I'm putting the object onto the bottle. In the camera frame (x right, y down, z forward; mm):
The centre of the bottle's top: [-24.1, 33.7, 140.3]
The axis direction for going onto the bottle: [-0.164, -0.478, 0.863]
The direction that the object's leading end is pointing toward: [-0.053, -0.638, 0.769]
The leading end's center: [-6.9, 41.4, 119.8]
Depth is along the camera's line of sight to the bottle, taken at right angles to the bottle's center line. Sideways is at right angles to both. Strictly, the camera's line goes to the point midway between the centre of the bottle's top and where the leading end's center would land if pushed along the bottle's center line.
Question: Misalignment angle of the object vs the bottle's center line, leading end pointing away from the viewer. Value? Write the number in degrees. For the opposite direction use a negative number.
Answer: -11
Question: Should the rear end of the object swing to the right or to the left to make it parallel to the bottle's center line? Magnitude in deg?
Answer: right, 6°
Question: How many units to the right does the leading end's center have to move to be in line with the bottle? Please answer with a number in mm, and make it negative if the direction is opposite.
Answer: -13.4
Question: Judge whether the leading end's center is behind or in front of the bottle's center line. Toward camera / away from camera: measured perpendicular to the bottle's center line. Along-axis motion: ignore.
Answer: in front
